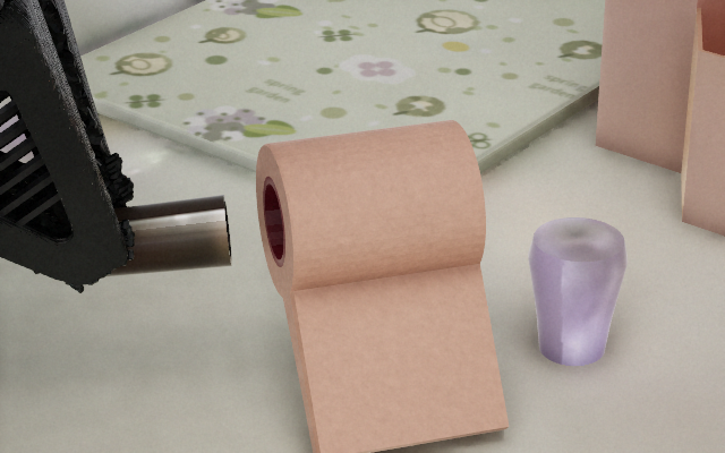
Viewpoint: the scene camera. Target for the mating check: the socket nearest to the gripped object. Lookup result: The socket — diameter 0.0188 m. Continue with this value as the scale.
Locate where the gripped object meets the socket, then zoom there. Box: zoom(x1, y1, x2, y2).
zoom(70, 90, 320, 340)
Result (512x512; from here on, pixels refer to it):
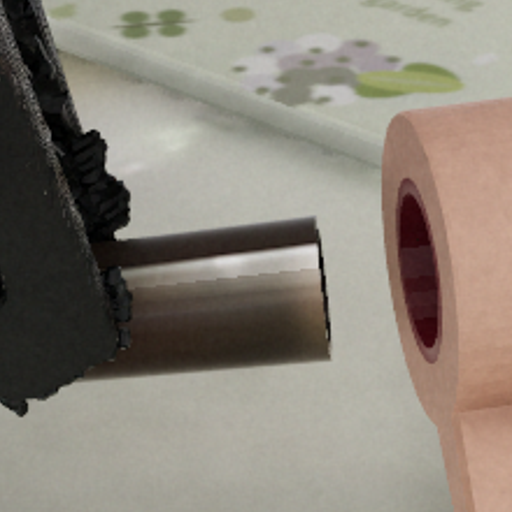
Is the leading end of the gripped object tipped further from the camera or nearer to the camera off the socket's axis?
Nearer
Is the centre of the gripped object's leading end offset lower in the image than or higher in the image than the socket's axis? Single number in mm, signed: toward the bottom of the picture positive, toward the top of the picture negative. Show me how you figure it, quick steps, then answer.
Leading end at [324, 288], socket at [418, 270]
Gap along the axis ≈ 11.6 mm
Pushed straight in, it lands at [419, 275]
Its miss has a component of 4.2 px toward the bottom of the picture
Scale that way ≈ 8.36 px/mm
Offset = 4.2 / 8.36 = 0.5 mm
Answer: 0.5
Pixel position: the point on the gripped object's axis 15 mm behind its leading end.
[197, 301]
